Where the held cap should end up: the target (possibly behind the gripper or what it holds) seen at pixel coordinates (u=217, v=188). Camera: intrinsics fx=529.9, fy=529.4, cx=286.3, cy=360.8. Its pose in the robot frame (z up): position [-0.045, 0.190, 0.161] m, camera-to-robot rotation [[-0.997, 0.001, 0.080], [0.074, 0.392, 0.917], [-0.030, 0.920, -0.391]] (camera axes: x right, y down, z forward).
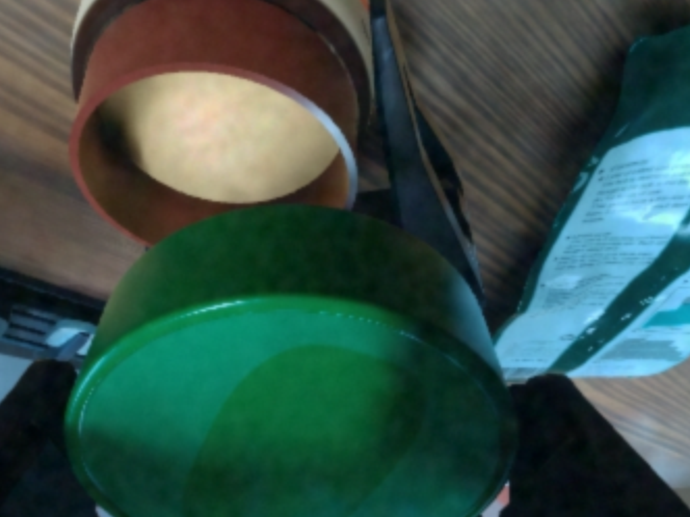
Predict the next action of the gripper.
Swing the held cap's tail end 24° to the far side, pivoting on its leading end. Move the held cap 17 mm left and 2 mm to the far side. Then slide it straight on.
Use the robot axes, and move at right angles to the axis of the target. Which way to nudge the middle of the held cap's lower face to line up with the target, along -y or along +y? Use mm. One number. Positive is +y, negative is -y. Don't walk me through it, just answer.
-1
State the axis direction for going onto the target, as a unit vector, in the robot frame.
[0.00, 0.00, -1.00]
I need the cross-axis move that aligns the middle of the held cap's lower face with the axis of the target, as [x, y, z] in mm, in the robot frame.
[16.9, -0.8, 0.0]
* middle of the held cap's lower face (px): [291, 378]
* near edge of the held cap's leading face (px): [322, 205]
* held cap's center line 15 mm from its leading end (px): [290, 445]
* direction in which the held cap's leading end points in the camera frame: [0.02, -0.69, 0.73]
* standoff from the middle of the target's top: 43 mm
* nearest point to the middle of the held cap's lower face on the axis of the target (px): [197, 376]
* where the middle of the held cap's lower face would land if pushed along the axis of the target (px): [297, 189]
